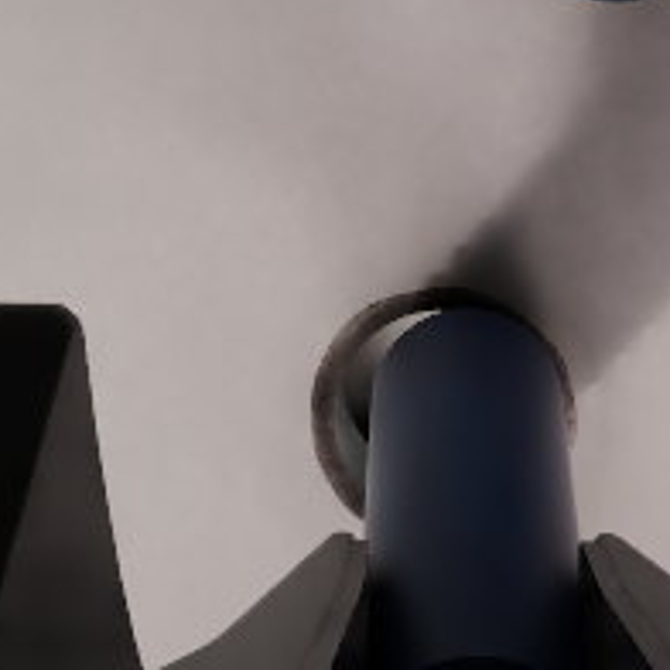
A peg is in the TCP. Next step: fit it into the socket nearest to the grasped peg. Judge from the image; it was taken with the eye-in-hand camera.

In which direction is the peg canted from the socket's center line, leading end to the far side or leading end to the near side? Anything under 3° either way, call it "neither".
neither
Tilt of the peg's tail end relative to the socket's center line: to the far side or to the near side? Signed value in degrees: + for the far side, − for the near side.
-1
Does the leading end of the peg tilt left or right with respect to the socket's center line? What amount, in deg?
left, 1°
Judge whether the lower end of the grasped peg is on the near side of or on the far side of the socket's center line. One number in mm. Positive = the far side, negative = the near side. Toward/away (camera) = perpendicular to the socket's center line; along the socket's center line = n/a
-3.7
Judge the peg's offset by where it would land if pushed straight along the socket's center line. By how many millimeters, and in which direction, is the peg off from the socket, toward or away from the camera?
3.7 mm toward the camera
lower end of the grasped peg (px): [466, 401]
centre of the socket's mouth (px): [444, 418]
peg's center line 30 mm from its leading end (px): [473, 609]
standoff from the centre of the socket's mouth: 4.5 mm
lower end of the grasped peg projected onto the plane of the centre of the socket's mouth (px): [466, 375]
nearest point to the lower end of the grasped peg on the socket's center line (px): [444, 446]
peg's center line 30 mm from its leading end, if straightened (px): [468, 619]
